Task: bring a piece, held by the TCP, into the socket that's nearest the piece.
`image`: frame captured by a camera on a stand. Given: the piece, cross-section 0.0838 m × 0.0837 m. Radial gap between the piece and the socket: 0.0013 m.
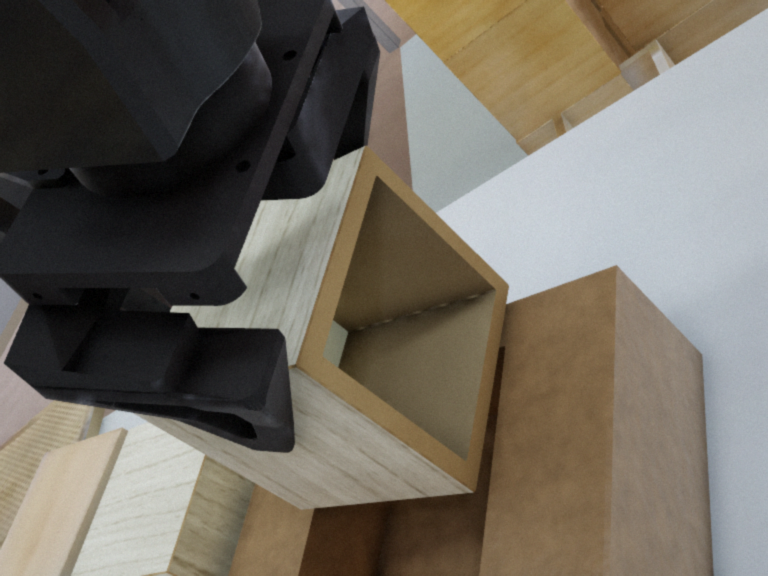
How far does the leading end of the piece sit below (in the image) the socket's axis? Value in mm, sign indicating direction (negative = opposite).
-25
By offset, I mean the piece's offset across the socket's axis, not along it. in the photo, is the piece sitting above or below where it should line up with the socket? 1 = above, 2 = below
1
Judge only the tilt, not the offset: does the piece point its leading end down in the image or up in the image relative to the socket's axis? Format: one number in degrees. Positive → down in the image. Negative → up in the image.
+1
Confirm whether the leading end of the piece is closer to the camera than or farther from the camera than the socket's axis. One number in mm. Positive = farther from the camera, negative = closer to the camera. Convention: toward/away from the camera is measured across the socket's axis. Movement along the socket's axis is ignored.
+17
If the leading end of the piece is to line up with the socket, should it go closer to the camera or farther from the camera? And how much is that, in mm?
17 mm closer
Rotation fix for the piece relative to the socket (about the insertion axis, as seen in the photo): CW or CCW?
CCW
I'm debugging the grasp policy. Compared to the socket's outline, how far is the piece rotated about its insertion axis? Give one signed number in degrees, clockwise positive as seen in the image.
3°
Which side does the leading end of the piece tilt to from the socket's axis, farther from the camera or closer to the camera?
farther
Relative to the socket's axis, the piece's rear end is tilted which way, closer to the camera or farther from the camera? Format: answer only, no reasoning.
closer
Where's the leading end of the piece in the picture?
(404, 398)
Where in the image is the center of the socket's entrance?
(398, 474)
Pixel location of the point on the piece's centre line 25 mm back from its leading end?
(362, 366)
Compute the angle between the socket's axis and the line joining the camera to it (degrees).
51
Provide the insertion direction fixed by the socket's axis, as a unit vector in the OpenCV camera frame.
[0.67, 0.54, 0.51]
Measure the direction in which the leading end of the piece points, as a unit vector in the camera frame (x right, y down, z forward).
[0.64, 0.54, 0.55]
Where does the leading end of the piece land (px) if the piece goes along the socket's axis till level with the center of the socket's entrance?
(410, 403)
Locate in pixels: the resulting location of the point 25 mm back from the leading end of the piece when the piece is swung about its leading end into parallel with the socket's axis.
(359, 366)
